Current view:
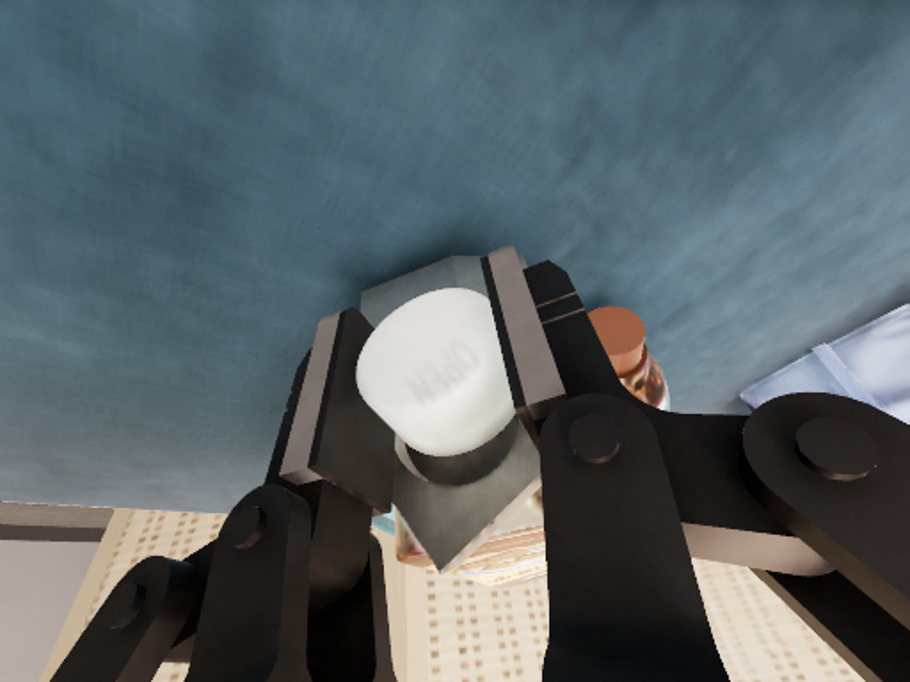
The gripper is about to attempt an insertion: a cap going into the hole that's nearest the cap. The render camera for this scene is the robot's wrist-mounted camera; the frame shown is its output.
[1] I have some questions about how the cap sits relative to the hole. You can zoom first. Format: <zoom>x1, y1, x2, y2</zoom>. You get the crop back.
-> <zoom>340, 270, 660, 590</zoom>
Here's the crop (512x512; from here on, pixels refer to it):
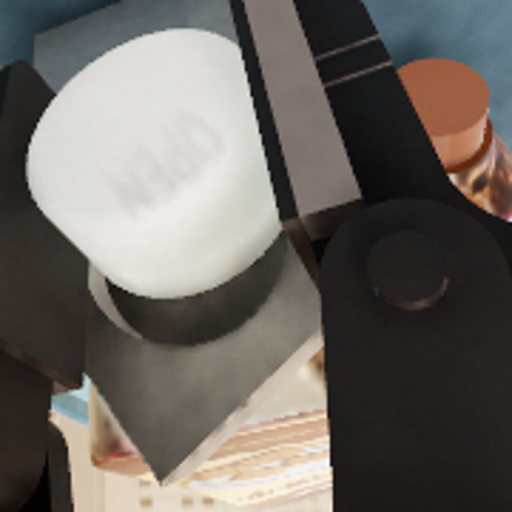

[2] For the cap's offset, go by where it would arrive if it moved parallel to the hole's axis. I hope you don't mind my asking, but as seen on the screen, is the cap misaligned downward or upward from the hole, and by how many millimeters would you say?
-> Upward, 3 mm

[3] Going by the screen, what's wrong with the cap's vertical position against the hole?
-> It's high

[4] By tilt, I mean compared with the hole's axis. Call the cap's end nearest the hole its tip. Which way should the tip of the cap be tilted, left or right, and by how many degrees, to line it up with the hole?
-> Left, 11 degrees

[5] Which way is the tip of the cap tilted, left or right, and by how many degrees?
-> Right, 11 degrees

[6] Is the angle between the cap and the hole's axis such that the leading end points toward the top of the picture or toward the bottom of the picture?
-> down

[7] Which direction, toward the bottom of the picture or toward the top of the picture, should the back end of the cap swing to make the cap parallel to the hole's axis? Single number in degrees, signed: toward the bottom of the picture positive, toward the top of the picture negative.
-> 17

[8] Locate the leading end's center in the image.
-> (188, 191)

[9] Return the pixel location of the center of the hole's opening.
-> (180, 234)

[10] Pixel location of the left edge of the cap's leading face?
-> (90, 210)

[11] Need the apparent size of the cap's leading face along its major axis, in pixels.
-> 229

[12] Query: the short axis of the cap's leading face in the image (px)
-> 171

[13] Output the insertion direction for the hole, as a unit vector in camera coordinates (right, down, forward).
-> [0.22, 0.42, 0.88]

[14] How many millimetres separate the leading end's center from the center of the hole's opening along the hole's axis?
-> 11 mm

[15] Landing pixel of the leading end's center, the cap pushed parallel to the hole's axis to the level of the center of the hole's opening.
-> (203, 213)

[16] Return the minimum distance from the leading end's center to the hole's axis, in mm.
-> 5
